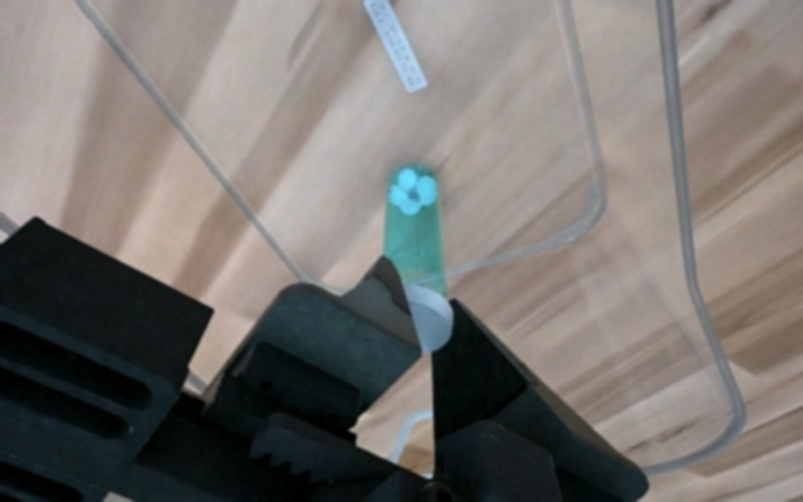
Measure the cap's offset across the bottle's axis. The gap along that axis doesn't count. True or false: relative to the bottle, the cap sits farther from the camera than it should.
False
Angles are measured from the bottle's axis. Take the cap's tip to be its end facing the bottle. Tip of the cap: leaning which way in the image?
Right
